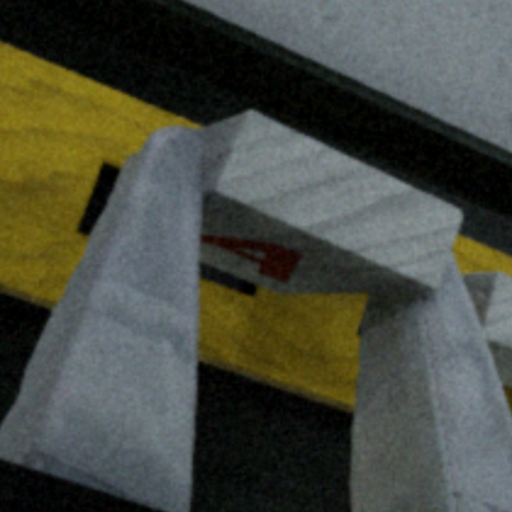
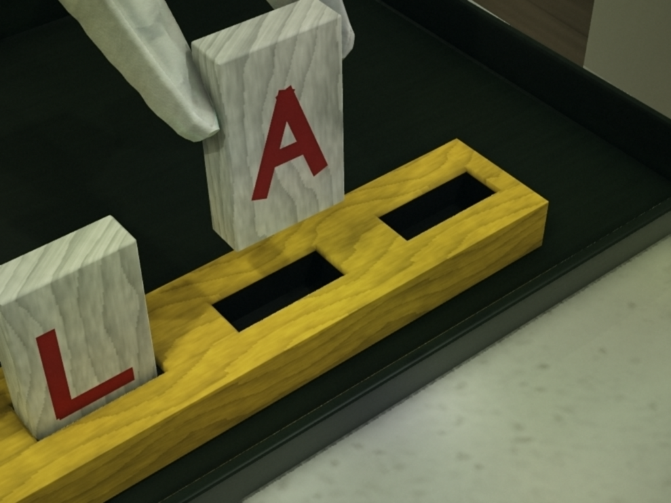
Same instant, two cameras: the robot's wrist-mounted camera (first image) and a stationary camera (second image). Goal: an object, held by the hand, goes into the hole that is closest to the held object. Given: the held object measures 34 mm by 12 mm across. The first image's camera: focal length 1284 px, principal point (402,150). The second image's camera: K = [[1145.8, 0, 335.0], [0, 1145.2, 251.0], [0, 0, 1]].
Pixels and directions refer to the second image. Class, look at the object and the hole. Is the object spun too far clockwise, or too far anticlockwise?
clockwise
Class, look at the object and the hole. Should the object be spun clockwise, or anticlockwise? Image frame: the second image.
anticlockwise
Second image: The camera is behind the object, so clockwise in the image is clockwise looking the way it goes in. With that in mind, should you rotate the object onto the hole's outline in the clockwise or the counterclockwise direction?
Rotate it in the counterclockwise direction.
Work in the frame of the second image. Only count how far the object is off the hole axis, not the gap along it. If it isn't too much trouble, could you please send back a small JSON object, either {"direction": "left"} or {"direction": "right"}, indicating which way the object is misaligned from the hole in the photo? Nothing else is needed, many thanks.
{"direction": "right"}
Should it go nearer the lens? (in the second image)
Yes
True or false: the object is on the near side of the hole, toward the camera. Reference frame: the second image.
False
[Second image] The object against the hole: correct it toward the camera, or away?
toward the camera
